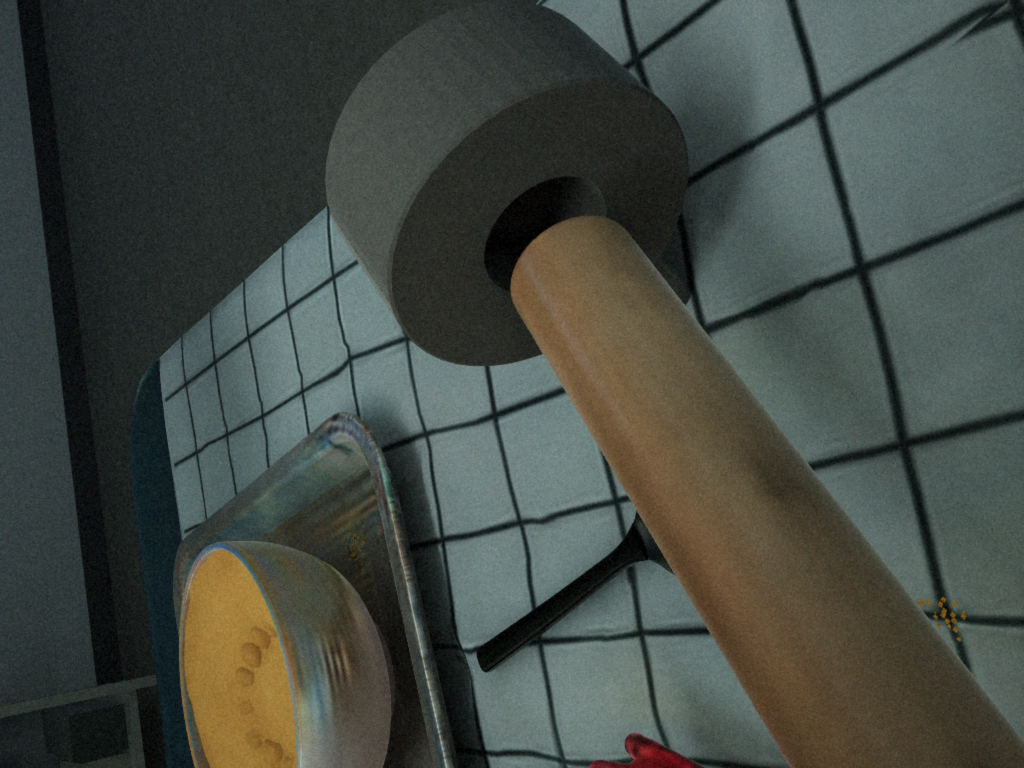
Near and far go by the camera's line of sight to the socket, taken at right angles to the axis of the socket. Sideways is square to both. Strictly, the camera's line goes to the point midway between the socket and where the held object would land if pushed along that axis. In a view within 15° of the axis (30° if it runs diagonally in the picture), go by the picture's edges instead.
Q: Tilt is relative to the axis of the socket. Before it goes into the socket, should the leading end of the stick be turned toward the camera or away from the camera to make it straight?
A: toward

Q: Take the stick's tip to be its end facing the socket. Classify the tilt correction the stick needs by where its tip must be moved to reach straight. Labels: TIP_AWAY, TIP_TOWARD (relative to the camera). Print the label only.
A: TIP_TOWARD

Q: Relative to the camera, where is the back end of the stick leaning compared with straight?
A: Toward the camera

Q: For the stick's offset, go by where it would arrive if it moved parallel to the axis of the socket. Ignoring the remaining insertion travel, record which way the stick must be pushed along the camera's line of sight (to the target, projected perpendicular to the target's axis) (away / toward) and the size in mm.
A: Away, 4.3 mm

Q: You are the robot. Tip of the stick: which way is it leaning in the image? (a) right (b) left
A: a

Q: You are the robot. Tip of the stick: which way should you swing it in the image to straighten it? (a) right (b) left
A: b
